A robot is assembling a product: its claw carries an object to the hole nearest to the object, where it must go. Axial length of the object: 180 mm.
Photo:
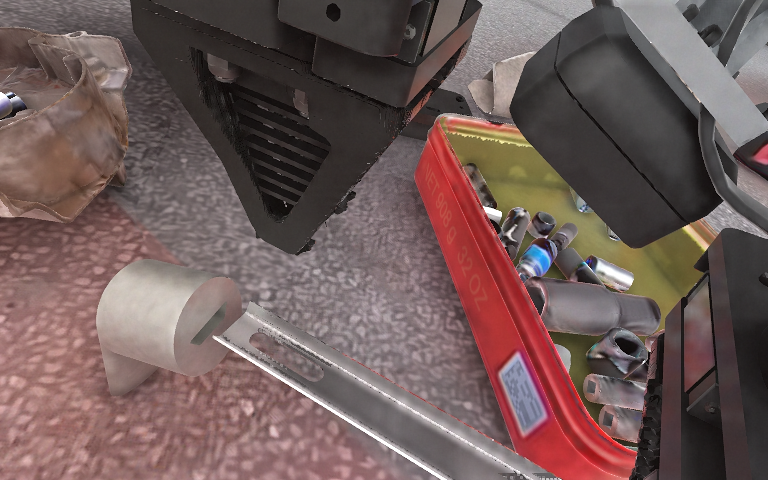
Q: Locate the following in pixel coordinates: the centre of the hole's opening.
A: (211, 325)

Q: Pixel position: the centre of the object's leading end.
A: (232, 321)

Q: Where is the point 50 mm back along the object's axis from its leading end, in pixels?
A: (340, 385)

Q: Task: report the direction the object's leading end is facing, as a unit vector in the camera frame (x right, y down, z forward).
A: [-0.87, -0.42, 0.27]

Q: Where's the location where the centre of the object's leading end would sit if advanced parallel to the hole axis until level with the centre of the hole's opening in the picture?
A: (218, 317)

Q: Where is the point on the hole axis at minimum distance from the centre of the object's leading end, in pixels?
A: (225, 329)

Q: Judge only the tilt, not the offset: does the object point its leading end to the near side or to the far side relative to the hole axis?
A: Near side

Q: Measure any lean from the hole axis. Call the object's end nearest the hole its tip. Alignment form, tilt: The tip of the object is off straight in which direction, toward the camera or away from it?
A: The tip is off straight by 5° toward the camera.

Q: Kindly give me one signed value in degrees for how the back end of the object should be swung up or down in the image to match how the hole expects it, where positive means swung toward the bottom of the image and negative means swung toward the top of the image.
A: -14°

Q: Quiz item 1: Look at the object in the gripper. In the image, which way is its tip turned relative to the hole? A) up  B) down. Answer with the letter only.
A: A

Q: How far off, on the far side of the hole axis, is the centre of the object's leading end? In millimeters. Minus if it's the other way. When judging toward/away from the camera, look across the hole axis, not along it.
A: 3

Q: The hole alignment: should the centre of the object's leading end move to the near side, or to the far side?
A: Near side

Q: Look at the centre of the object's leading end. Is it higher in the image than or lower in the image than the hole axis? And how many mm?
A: Higher, 4 mm
